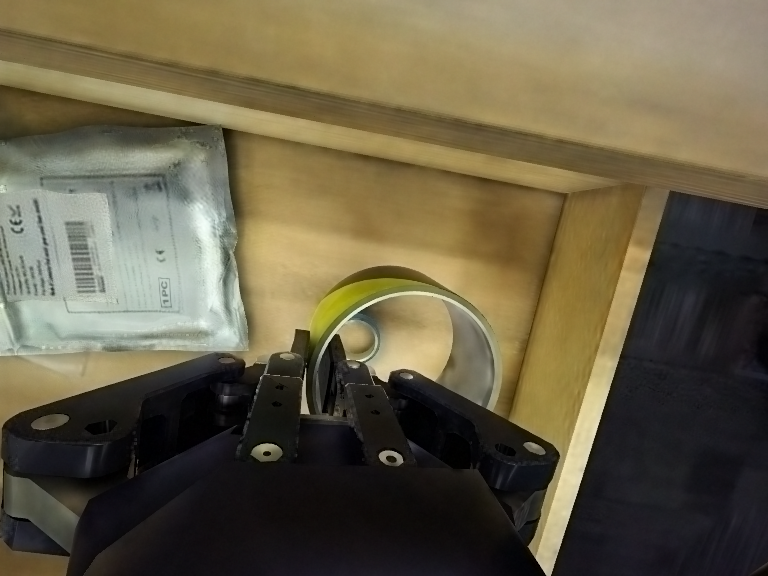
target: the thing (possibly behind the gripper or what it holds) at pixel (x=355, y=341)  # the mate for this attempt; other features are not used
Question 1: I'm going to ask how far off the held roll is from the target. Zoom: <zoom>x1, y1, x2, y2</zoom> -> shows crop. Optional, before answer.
<zoom>260, 220, 490, 450</zoom>
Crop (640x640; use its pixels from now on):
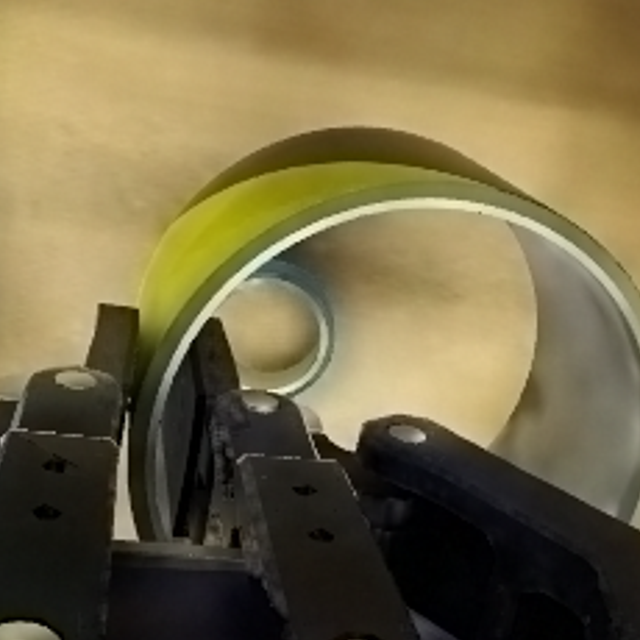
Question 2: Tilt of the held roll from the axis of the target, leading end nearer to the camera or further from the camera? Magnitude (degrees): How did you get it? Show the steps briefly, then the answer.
Leading end at (351, 338)
30 mm back along its center line: (383, 398)
If it were straight, that would be at (353, 395)
The difference has a component of 0.5 px further from the camera
At about 5.47 px/mm, that's 0.5 / 5.47 = 0.1 mm
Its tail end leans asin(0.1 / 30) = 0° that way
=> 0 degrees
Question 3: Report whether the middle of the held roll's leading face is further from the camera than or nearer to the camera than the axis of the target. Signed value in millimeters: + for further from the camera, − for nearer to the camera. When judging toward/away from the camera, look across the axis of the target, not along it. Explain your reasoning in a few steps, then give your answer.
Leading end at (351, 338), target at (265, 338)
Gap along the axis ≈ 49.7 mm
Pushed straight on, it lands at (348, 273)
Its miss has a component of 72.6 px nearer to the camera
Scale that way ≈ 3.86 px/mm
Offset = 72.6 / 3.86 = 18.8 mm
=> -18.8
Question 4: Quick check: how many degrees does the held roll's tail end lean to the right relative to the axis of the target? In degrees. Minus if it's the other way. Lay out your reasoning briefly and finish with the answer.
Leading end at (351, 338)
30 mm back along its center line: (383, 398)
If it were straight, that would be at (353, 395)
The difference has a component of 29.9 px to the right
At about 5.77 px/mm, that's 29.9 / 5.77 = 5.2 mm
Its tail end leans asin(5.2 / 30) = 10° that way, so its leading end points to the left
=> +10
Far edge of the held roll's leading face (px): (329, 535)
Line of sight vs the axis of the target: 19 degrees
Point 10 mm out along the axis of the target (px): (262, 351)
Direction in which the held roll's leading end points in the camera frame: [-0.18, -0.20, 0.96]
